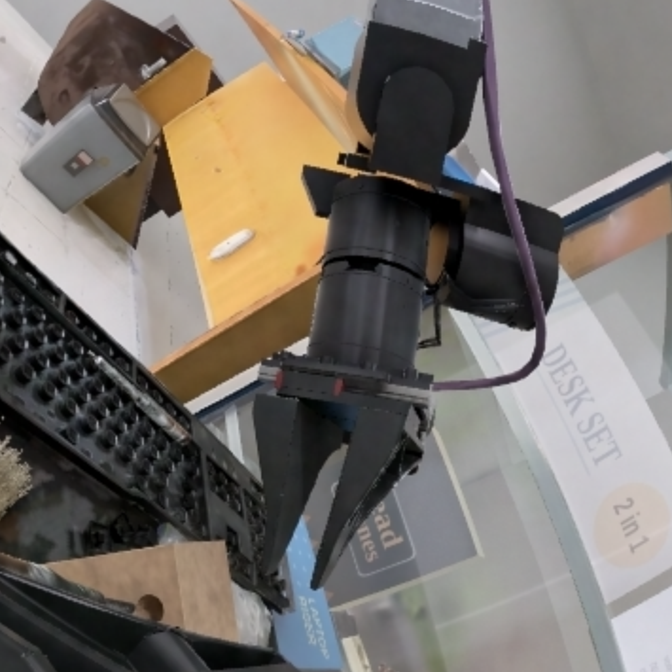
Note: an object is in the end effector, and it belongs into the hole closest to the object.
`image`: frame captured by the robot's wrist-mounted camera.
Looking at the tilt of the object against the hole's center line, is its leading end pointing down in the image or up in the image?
down
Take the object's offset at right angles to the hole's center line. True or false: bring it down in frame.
True
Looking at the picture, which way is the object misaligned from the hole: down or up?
Up
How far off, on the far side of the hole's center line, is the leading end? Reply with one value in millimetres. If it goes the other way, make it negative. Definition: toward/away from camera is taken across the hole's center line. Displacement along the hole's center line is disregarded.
0.3
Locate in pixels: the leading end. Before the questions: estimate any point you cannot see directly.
(131, 608)
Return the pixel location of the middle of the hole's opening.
(149, 610)
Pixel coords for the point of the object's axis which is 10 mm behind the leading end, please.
(116, 606)
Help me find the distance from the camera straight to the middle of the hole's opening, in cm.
23.3 cm
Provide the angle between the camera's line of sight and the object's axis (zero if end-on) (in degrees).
33°
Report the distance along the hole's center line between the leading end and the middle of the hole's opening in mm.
12.0 mm
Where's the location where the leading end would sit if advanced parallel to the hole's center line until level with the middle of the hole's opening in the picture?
(147, 604)
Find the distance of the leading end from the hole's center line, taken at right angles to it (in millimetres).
2.4 mm
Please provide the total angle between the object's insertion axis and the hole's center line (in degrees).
11°
